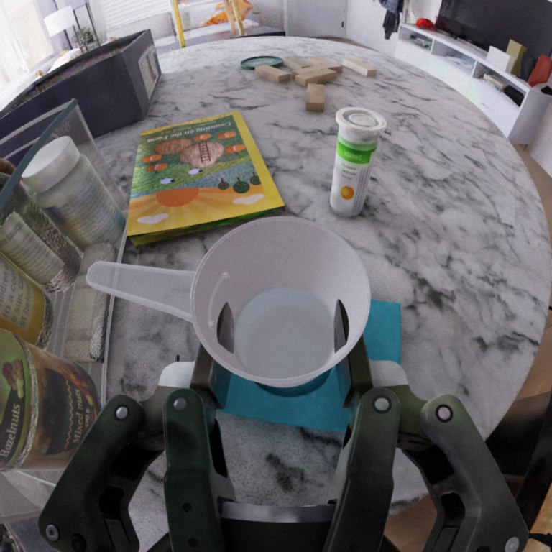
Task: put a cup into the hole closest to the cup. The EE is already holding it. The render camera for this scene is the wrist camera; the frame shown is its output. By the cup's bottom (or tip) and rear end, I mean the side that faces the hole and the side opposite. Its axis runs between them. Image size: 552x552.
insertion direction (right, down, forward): [0.04, 0.50, 0.87]
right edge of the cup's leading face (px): (337, 331)
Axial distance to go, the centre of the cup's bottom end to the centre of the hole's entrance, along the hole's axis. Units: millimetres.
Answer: Unclear when looking along the axis: probably 24 to 39 mm. A look from the side would settle it.
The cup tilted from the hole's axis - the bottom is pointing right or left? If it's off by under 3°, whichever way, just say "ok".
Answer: ok
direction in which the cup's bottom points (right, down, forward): [0.06, 0.42, 0.90]
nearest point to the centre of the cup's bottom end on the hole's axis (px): (290, 331)
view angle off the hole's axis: 15°
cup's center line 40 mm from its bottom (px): (280, 300)
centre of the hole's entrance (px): (290, 349)
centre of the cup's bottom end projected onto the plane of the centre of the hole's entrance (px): (285, 351)
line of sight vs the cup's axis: 13°
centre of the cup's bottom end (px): (284, 333)
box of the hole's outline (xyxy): [242, 305, 338, 396]
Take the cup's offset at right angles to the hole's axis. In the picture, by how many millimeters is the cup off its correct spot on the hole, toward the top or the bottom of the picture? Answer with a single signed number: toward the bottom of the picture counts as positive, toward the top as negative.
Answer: +1.0 mm
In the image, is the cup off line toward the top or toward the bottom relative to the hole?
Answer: Toward the bottom
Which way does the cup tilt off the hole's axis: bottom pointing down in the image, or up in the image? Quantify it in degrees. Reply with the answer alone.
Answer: up, 5°
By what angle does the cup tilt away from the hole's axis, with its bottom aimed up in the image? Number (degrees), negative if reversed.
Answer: 5
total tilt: 5°
